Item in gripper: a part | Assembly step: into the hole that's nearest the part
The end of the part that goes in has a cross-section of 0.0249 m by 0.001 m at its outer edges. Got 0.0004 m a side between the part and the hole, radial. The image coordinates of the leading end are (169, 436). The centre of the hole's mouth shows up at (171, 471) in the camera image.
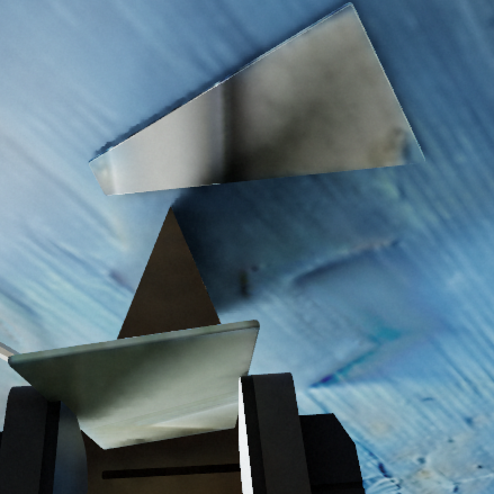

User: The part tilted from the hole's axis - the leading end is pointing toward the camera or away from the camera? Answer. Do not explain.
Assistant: away
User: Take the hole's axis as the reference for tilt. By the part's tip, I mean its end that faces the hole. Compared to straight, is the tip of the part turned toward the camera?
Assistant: No
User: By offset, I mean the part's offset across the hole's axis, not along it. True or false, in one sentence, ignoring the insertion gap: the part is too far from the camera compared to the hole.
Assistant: True, it is too far from the camera.
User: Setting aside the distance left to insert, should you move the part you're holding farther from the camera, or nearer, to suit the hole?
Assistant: Nearer
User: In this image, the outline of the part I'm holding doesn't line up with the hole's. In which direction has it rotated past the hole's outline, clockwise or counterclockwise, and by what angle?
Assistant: Counterclockwise, 7°.
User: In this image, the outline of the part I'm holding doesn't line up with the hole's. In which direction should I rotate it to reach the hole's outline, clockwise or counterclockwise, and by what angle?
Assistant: Clockwise, 7°.
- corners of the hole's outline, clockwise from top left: (102, 470), (241, 463), (241, 471), (101, 479)
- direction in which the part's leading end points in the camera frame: [-0.04, 0.20, 0.98]
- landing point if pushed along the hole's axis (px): (171, 451)
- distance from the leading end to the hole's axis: 4.2 mm
